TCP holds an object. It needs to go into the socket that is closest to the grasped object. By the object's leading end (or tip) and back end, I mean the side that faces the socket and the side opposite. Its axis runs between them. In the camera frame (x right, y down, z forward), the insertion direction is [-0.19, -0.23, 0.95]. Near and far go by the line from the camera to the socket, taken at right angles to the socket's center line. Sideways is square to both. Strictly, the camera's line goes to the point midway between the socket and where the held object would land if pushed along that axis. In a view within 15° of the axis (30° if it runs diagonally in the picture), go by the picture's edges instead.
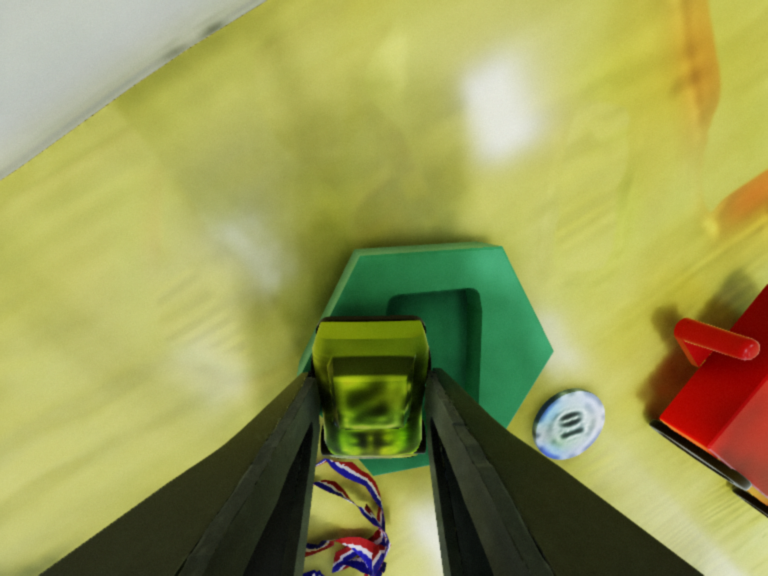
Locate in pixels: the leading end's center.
(373, 389)
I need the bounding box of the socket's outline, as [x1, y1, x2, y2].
[383, 286, 483, 444]
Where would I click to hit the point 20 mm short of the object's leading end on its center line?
(371, 439)
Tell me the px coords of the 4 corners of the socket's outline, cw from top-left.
(383, 295), (483, 286), (477, 428), (389, 444)
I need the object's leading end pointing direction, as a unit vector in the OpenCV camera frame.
[-0.02, -0.40, 0.92]
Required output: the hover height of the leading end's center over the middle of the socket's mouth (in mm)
8.0 mm
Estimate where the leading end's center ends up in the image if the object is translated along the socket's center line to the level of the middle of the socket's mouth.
(369, 377)
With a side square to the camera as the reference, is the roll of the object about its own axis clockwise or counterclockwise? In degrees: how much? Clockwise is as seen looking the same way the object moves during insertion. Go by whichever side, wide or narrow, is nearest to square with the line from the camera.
counterclockwise, 2.3 degrees
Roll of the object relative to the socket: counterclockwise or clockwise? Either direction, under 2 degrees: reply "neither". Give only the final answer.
neither
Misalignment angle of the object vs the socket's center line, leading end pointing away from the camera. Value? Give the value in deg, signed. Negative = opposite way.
-5.1
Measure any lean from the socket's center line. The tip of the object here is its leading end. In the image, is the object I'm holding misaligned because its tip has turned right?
Yes
